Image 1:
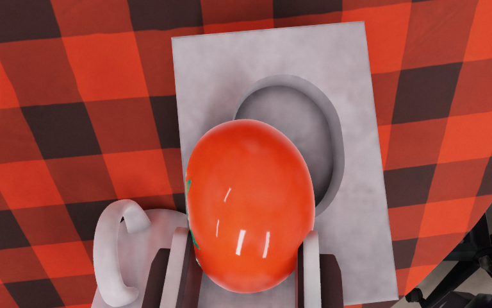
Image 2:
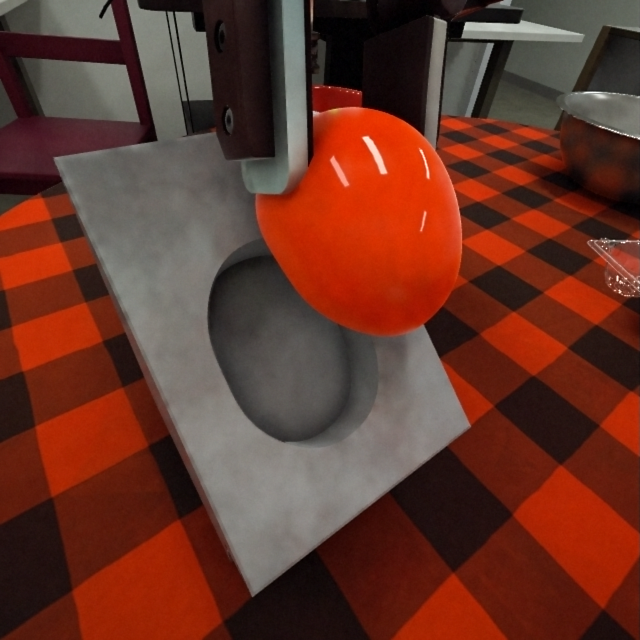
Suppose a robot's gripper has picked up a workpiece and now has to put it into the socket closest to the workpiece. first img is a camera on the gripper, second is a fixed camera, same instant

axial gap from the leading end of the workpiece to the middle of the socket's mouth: 17 mm
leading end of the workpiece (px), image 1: (248, 202)
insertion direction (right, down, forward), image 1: [-0.03, 0.08, 1.00]
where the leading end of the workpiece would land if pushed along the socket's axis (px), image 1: (247, 200)
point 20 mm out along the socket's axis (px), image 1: (295, 143)
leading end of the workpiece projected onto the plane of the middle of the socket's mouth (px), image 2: (323, 257)
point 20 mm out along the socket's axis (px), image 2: (328, 326)
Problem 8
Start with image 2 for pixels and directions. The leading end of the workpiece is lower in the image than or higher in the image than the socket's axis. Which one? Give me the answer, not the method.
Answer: higher
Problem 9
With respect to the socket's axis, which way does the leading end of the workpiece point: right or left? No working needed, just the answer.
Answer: right
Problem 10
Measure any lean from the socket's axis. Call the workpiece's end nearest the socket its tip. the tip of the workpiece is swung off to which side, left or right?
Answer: right
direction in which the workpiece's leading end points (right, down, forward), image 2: [-0.27, 0.40, 0.88]
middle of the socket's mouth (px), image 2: (298, 339)
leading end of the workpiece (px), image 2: (348, 236)
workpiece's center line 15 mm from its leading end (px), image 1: (252, 216)
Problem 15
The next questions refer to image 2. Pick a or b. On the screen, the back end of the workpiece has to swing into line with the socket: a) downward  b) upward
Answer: a
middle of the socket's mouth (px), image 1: (287, 148)
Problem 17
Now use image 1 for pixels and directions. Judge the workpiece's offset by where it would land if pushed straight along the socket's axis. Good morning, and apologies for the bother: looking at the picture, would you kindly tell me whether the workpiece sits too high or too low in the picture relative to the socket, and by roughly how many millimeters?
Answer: Too low, by 21 mm
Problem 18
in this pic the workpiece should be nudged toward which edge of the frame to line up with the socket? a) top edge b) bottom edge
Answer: a
